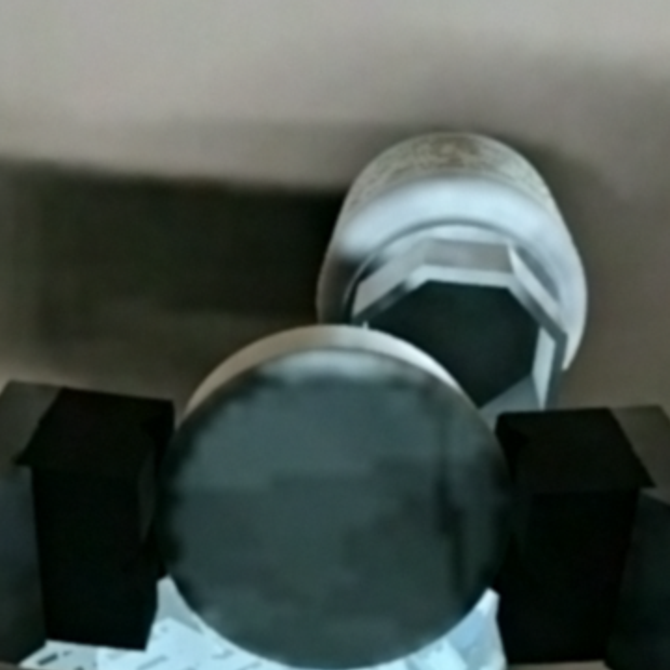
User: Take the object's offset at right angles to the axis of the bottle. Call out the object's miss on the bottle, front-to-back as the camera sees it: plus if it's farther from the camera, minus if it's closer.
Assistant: +6.4 mm

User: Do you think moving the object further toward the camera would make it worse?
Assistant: No

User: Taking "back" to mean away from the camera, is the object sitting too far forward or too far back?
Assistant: too far back

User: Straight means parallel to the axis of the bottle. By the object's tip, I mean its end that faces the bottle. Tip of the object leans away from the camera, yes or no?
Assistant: Yes

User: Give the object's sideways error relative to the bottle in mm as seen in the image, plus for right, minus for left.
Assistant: -11.4 mm

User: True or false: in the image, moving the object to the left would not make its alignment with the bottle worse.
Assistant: False

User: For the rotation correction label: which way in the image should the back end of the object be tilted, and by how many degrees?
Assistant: Left, 7°

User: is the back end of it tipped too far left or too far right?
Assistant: right
